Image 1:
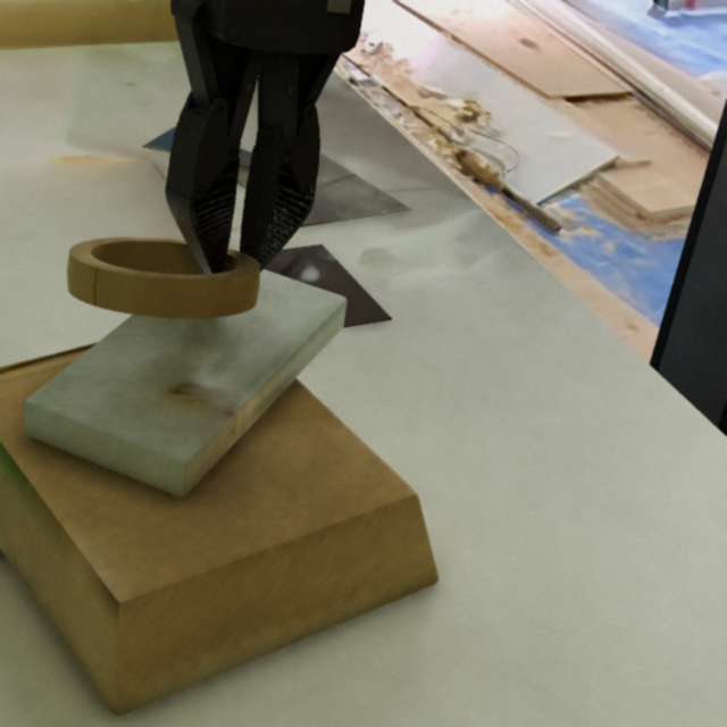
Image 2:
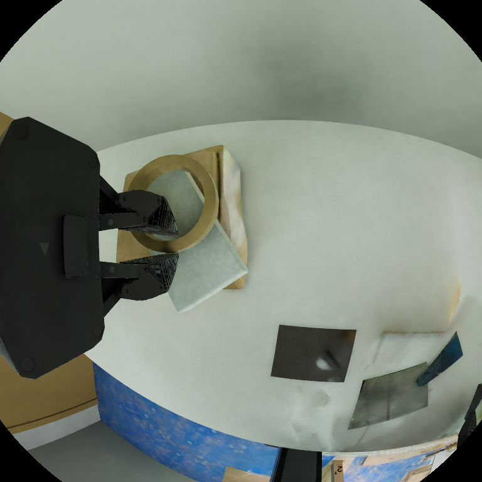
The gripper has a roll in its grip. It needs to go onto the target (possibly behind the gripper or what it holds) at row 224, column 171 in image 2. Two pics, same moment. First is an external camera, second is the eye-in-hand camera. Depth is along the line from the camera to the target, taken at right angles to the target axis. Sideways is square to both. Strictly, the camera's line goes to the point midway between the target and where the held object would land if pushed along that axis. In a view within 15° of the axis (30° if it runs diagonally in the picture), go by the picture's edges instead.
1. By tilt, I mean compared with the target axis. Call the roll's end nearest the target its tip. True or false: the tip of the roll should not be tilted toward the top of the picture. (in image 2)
True
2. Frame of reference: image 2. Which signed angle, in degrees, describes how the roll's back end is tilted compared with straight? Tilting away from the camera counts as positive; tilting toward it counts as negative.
-17.5°
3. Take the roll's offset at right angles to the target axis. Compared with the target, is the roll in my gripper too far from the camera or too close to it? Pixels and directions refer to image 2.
It's too close to the camera.
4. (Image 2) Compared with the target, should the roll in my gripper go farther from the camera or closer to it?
It should go farther from the camera.
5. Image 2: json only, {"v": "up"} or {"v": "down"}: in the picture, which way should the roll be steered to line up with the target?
{"v": "down"}
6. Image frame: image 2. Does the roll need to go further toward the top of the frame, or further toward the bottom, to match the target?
Further toward the bottom
